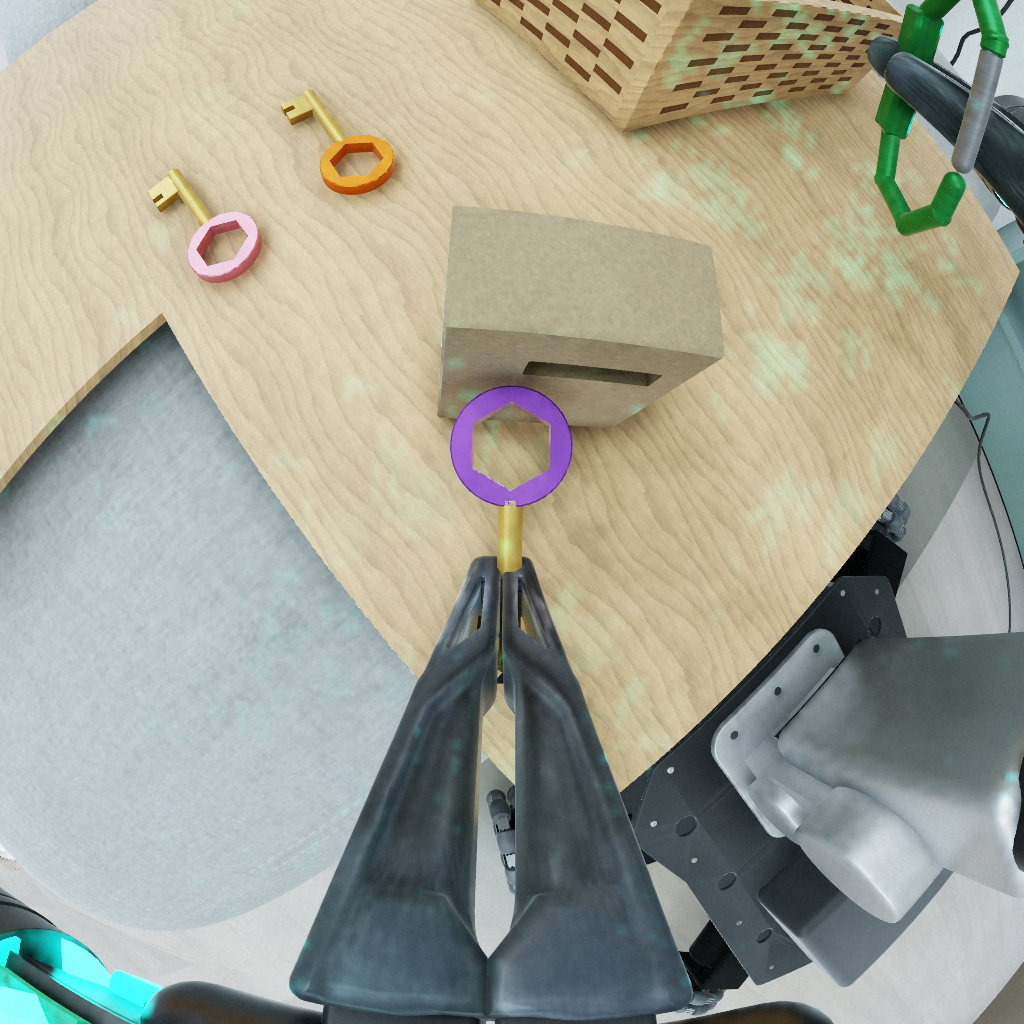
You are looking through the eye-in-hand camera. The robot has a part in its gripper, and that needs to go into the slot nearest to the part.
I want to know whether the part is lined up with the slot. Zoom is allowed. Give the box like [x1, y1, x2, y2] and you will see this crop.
[340, 240, 780, 680]
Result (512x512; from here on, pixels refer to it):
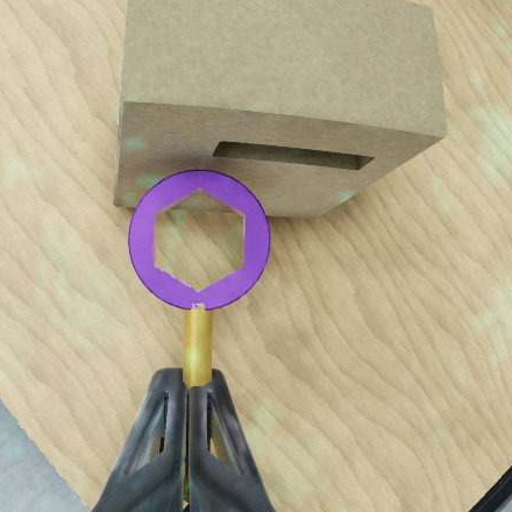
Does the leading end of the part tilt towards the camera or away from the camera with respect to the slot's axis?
towards
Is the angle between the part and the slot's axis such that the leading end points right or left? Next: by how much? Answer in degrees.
0°
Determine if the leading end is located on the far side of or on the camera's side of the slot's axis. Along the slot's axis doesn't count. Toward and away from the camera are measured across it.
far side
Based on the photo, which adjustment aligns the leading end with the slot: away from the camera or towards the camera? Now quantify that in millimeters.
3 mm towards
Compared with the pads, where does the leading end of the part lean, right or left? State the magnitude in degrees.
0°
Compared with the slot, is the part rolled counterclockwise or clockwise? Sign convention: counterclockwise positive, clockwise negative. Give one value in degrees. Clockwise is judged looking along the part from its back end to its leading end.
10
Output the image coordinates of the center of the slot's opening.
[294, 155]
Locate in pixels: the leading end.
[200, 171]
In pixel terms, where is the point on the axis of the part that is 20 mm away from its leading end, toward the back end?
[198, 298]
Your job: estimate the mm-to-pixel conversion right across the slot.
6.5
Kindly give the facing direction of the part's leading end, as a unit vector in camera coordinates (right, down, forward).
[0.02, -1.00, -0.05]
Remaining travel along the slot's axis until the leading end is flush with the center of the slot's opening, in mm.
2 mm
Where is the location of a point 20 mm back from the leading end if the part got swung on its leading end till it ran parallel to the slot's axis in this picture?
[198, 297]
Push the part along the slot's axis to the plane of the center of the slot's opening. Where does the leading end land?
[201, 160]
